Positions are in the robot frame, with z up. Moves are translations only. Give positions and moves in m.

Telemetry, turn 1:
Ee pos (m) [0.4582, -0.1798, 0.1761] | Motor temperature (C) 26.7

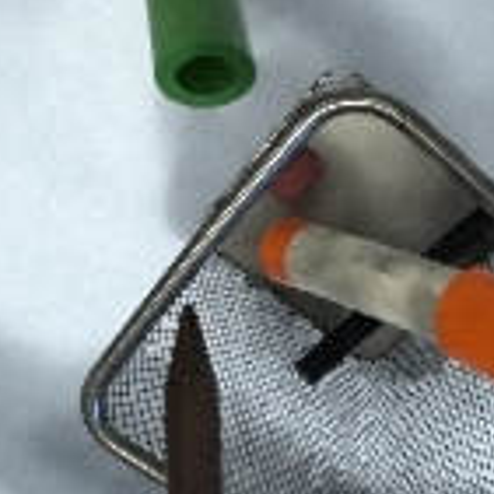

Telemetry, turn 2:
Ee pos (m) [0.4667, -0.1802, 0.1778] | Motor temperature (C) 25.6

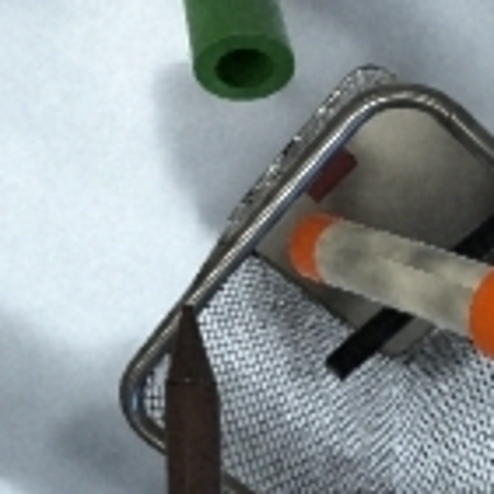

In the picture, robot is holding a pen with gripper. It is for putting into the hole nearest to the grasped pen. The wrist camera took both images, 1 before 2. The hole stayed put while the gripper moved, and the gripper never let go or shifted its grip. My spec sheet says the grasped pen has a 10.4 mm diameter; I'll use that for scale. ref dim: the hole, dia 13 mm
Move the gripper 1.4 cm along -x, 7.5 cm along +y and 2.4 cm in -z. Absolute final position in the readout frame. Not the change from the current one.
[0.4527, -0.1052, 0.1538]
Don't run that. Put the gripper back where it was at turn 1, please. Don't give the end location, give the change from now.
[-0.0085, 0.0004, -0.0017]
